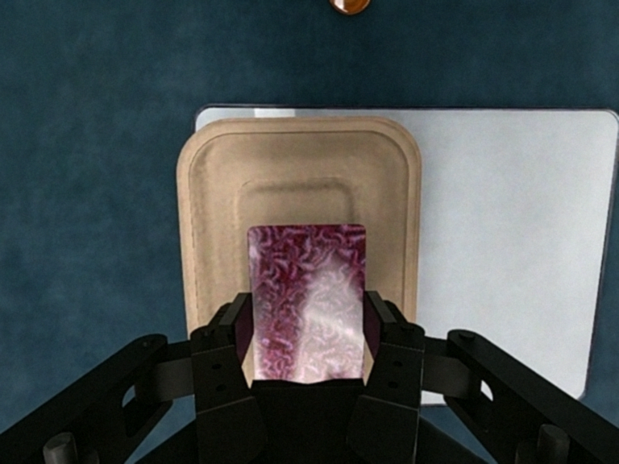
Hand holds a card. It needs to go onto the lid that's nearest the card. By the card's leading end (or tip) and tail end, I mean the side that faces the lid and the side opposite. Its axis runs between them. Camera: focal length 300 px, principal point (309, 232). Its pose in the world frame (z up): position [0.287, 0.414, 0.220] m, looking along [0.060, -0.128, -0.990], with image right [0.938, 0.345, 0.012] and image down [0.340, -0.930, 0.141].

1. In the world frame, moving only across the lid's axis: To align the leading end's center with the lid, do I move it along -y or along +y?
-y

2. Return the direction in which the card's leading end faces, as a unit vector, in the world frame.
[-0.01, 0.03, -1.00]

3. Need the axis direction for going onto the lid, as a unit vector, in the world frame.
[0.00, 0.00, -1.00]

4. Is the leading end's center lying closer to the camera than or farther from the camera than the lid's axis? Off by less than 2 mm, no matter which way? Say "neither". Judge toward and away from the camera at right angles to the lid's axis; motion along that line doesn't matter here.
neither

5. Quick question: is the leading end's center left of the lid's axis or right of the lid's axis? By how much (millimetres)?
Right, 6 mm

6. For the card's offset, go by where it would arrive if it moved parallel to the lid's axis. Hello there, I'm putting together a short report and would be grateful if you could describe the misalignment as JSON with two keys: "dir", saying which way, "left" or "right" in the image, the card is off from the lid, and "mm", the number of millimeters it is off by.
{"dir": "right", "mm": 6}
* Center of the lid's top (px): (299, 292)
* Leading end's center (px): (311, 309)
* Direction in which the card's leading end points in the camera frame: [-0.01, -0.18, 0.98]
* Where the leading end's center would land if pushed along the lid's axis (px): (310, 293)
